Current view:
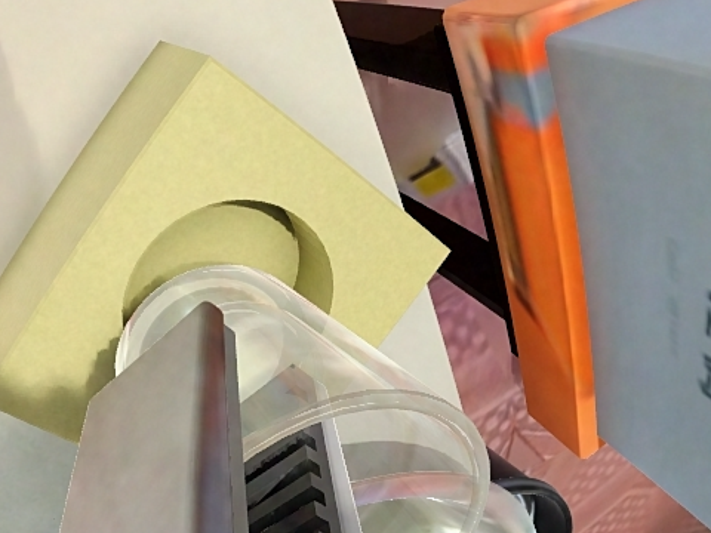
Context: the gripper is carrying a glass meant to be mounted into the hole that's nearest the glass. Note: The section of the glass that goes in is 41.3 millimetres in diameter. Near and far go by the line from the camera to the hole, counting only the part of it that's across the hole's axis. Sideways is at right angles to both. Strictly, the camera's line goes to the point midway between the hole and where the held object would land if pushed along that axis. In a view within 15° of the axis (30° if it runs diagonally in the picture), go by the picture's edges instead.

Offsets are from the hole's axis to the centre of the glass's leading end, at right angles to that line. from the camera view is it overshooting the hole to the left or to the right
to the left
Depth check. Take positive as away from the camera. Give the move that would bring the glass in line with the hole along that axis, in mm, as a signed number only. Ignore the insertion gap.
-4
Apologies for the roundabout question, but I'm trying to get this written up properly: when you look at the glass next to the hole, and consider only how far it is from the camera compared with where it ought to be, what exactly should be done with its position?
Move it closer to the camera
